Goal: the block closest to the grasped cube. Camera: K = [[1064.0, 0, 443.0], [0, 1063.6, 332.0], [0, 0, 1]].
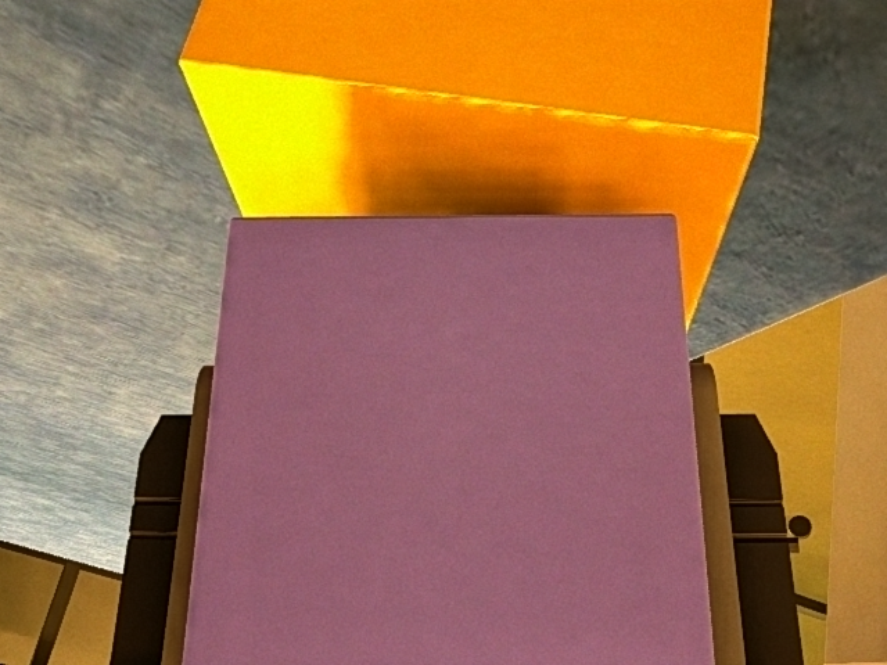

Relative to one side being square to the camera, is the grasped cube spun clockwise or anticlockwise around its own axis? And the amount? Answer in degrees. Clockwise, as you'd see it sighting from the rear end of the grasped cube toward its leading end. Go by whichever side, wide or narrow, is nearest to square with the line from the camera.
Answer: 1.8° anticlockwise
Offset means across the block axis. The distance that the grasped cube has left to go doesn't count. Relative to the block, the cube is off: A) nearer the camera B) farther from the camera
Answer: A
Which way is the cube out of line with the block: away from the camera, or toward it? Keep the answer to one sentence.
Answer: It is out of line toward the camera.
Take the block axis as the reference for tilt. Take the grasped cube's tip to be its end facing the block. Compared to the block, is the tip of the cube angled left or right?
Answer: Left.
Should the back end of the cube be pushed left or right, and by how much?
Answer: Left, 10.7°
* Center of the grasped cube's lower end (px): (457, 307)
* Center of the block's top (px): (466, 247)
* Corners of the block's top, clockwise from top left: (174, 60), (761, 138), (671, 378), (282, 315)
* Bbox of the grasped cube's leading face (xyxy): [228, 211, 677, 376]
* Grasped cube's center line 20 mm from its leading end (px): (455, 453)
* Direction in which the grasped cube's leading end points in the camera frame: [0.01, -0.92, 0.40]
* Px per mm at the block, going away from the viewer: 3.3
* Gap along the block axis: 14.5 mm
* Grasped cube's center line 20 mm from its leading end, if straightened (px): (426, 449)
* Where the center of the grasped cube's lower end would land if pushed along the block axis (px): (477, 215)
